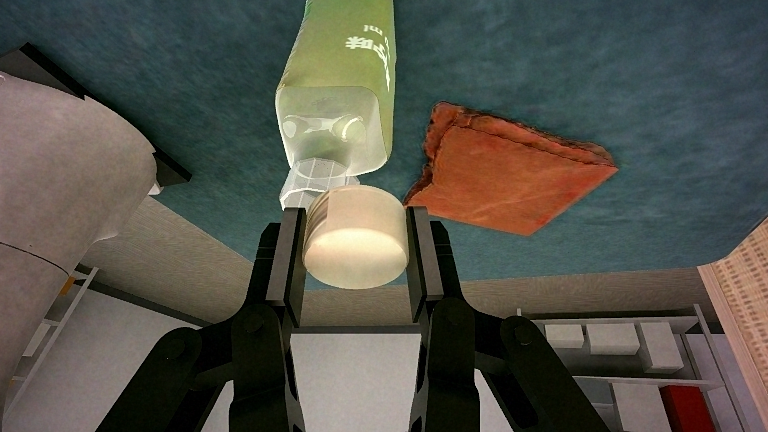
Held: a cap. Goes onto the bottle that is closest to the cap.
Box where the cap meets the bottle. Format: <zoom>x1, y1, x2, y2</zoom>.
<zoom>200, 90, 490, 380</zoom>
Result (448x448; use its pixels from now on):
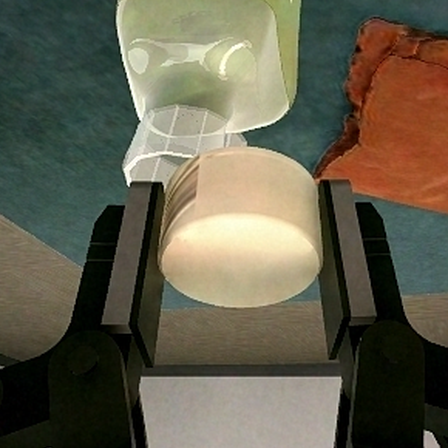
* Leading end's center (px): (242, 202)
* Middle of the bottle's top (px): (182, 186)
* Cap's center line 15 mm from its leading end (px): (241, 250)
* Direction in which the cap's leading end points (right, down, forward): [-0.04, -0.75, 0.66]
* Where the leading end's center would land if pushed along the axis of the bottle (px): (248, 169)
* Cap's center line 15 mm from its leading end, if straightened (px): (233, 255)
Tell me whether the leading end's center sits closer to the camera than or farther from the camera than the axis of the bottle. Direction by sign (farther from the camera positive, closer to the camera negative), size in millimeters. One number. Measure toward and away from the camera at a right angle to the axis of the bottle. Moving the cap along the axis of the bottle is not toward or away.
-15.2
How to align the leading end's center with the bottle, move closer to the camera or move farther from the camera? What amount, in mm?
15.2 mm farther
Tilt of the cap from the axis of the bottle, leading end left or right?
Left
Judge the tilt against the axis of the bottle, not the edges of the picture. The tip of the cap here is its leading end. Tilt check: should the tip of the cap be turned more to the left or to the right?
right
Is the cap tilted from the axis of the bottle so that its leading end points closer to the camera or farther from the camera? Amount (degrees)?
11 degrees farther
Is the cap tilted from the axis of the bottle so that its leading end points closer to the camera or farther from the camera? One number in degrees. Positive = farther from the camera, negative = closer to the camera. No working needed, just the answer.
11
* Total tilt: 12 degrees
